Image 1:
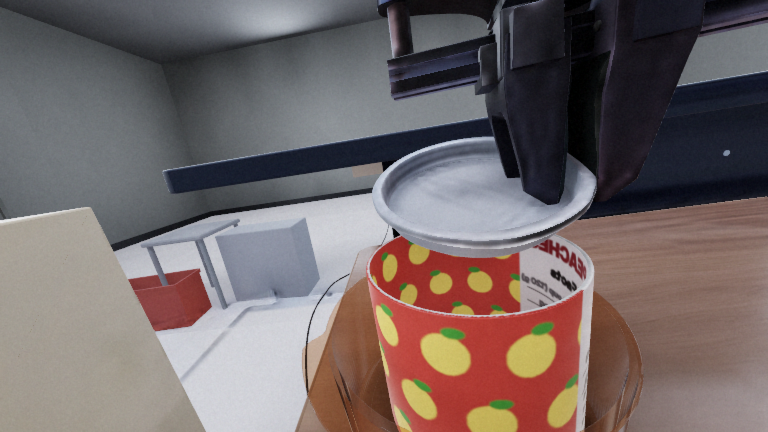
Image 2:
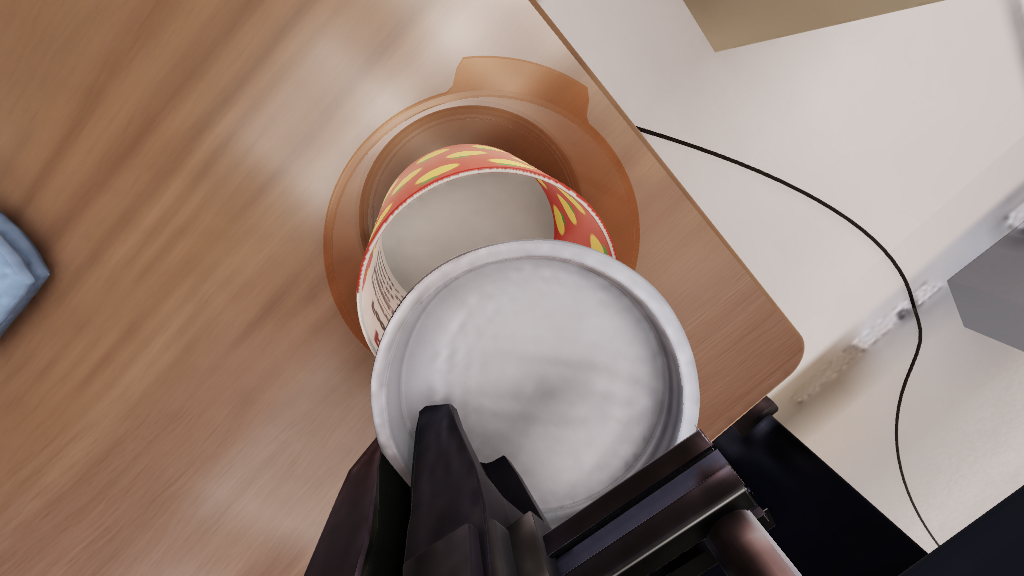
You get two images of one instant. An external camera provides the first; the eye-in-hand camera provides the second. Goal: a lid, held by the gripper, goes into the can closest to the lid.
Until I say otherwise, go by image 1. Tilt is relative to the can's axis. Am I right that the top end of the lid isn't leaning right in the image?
No

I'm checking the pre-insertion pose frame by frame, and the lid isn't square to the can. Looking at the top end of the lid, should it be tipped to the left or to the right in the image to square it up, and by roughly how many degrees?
To the left, about 2°

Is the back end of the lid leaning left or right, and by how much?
Right, 2°

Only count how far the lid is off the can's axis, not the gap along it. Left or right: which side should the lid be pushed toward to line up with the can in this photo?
left

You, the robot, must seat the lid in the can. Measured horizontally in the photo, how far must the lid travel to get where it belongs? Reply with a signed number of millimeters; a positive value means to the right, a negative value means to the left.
-3 mm

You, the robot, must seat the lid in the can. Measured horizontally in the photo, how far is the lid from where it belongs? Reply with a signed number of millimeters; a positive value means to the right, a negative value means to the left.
+3 mm

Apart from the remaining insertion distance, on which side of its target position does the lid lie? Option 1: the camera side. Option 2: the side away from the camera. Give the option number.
2

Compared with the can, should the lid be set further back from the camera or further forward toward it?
Further forward

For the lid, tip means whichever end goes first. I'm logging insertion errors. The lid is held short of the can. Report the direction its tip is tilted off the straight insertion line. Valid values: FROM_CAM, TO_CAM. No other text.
FROM_CAM
